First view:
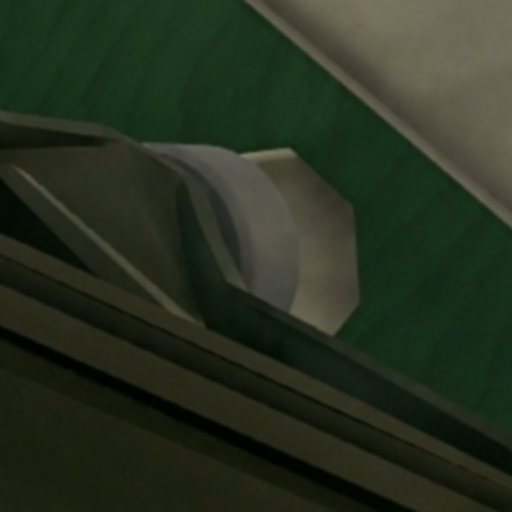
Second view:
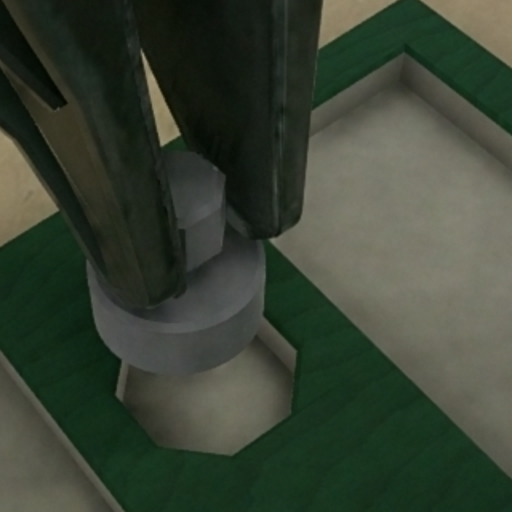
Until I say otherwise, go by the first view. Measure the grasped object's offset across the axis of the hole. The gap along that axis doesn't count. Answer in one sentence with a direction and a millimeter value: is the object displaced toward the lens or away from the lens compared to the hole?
It is displaced 4.1 mm toward the lens.

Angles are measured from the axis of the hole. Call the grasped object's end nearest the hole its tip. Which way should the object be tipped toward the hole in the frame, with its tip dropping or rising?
dropping
